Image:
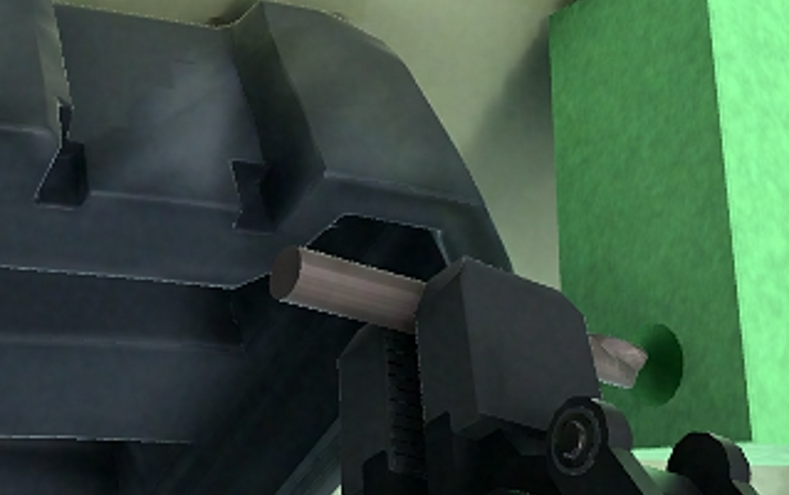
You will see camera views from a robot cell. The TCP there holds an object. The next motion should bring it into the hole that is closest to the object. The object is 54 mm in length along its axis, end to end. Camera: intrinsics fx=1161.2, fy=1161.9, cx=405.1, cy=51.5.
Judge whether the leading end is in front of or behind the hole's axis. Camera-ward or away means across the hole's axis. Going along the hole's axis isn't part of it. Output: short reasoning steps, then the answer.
Leading end at (639, 367), hole at (653, 364)
Gap along the axis ≈ 5.1 mm
Pushed straight in, it lands at (668, 370)
Its miss has a component of 15.8 px toward the viewer
Scale that way ≈ 5.7 px/mm
Offset = 15.8 / 5.7 = 2.8 mm
So: In front

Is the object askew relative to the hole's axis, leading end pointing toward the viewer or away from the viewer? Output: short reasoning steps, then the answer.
Leading end at (639, 367)
50 mm back along its center line: (315, 279)
If it were straight, that would be at (288, 330)
The difference has a component of 16.9 px toward the viewer
At about 4.64 px/mm, that's 16.9 / 4.64 = 3.6 mm
Its rear end leans asin(3.6 / 50) = 4° that way, so its leading end points away from the viewer
So: Away

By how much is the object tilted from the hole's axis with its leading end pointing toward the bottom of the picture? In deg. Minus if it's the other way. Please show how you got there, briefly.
Leading end at (639, 367)
50 mm back along its center line: (315, 279)
If it were straight, that would be at (288, 330)
The difference has a component of 52.5 px toward the top of the picture
At about 10.0 px/mm, that's 52.5 / 10.0 = 5.2 mm
Its rear end leans asin(5.2 / 50) = 6° that way, so its leading end points toward the bottom of the picture
So: 6

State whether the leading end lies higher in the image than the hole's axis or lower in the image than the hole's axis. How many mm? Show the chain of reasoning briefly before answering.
Leading end at (639, 367), hole at (653, 364)
Gap along the axis ≈ 5.1 mm
Pushed straight in, it lands at (668, 370)
Its miss has a component of 4.1 px toward the bottom of the picture
Scale that way ≈ 8.02 px/mm
Offset = 4.1 / 8.02 = 0.5 mm
So: Lower, 0.5 mm
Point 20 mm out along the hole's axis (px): (534, 351)
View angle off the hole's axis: 45°
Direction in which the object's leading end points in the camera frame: [0.77, 0.33, 0.55]
